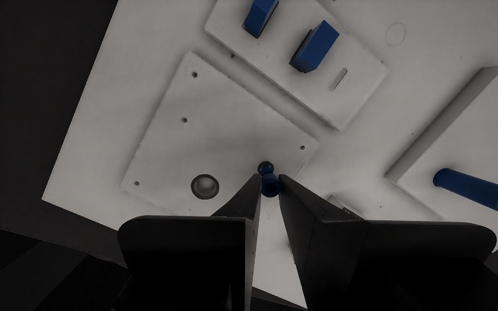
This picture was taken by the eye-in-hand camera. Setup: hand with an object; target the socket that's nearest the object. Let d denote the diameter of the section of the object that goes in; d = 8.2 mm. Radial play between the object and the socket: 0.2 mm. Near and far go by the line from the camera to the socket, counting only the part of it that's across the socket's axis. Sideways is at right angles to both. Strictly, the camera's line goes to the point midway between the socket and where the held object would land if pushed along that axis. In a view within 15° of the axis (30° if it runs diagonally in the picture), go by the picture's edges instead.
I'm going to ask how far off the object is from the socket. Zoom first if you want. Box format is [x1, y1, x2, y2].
[210, 130, 310, 230]
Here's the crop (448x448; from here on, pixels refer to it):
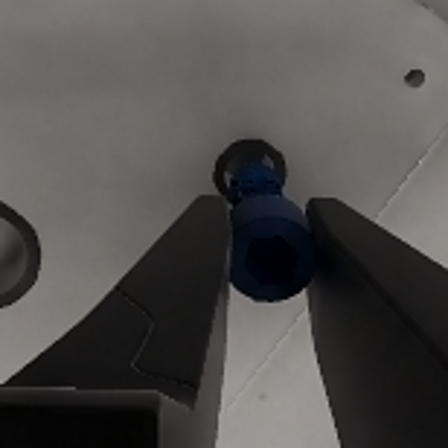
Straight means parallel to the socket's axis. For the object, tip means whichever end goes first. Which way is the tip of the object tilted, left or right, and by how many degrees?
Right, 4 degrees
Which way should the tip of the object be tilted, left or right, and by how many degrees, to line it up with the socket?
Left, 4 degrees
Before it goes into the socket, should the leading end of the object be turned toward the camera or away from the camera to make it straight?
toward
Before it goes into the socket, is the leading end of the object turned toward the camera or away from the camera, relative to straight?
away
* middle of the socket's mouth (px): (250, 174)
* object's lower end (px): (253, 183)
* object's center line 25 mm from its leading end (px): (268, 248)
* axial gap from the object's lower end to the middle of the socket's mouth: 3.2 mm
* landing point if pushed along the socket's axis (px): (250, 176)
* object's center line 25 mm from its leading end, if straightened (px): (283, 253)
